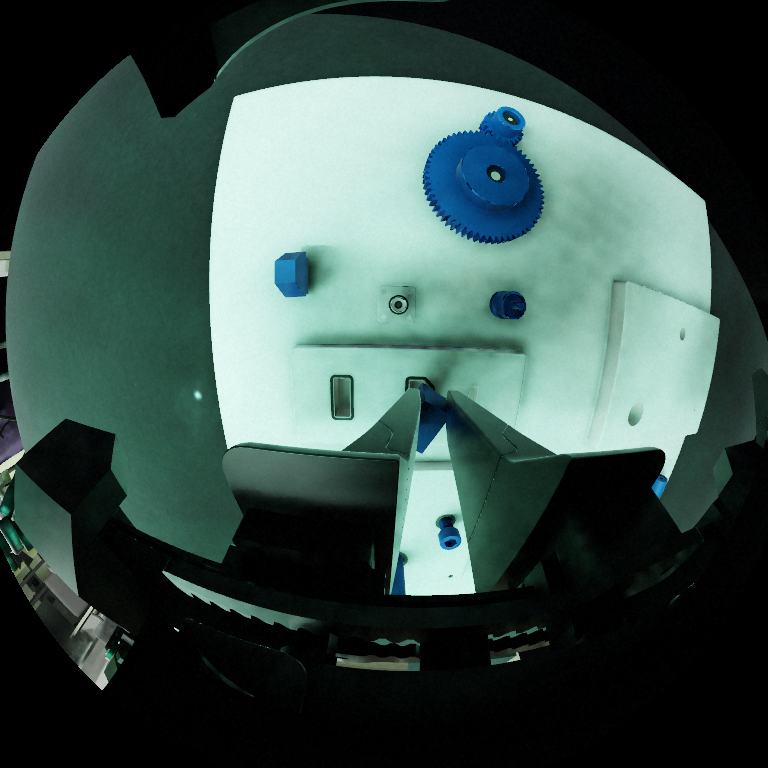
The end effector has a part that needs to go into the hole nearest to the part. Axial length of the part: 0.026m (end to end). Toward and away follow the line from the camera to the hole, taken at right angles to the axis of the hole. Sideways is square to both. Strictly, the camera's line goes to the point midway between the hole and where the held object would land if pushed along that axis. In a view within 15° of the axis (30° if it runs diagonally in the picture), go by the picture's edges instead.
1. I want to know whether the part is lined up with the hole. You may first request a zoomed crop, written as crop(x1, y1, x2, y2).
crop(380, 360, 480, 460)
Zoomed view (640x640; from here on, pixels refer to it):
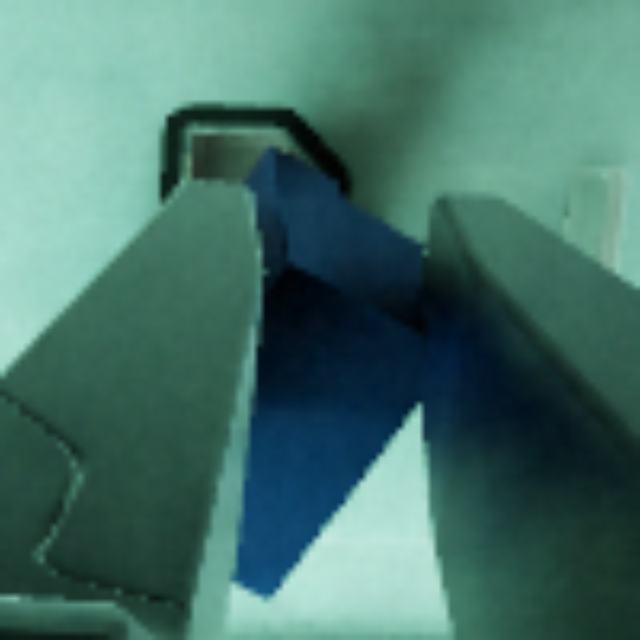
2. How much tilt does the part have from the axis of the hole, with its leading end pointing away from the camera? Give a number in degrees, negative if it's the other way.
-4
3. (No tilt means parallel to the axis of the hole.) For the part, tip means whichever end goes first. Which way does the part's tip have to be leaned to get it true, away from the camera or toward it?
Away
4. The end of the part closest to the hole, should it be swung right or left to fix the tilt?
It should be swung left.
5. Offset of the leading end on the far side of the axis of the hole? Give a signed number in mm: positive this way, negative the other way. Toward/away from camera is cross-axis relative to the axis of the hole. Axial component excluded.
0
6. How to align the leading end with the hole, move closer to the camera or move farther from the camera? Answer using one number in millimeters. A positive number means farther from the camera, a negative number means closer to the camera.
0
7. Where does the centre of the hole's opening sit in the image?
[251, 252]
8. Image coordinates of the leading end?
[256, 258]
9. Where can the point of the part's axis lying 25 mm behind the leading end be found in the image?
[277, 431]
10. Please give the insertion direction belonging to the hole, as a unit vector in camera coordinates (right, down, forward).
[-0.01, -0.28, 0.96]
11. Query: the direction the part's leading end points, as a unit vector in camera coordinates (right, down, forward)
[0.06, -0.37, 0.93]
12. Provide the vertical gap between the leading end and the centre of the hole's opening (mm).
3 mm
